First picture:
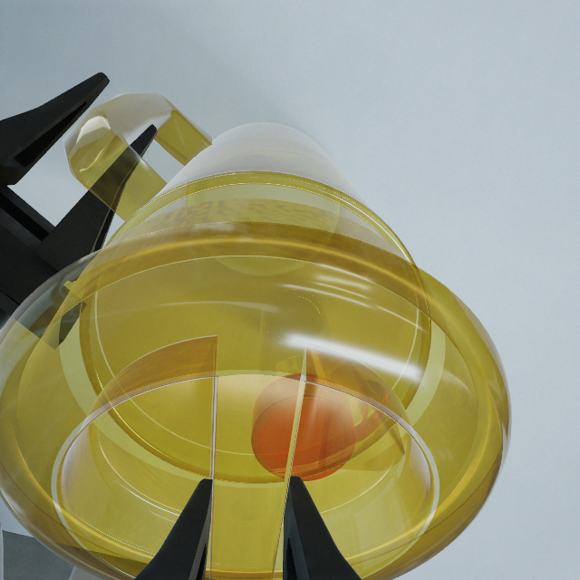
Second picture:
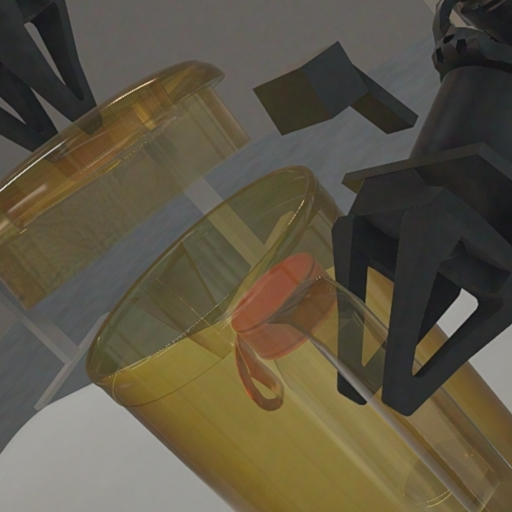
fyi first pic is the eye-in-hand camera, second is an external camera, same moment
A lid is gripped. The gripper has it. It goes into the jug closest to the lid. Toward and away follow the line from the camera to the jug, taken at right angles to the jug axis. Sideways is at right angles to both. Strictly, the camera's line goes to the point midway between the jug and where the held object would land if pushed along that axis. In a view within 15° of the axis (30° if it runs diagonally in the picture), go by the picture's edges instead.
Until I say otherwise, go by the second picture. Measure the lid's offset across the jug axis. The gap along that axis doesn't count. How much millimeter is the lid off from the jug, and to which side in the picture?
5 mm to the left
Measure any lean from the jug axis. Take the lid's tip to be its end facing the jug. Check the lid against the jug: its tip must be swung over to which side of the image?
Right
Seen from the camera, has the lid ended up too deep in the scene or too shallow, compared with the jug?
Too shallow
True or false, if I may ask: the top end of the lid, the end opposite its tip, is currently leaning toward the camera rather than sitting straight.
False
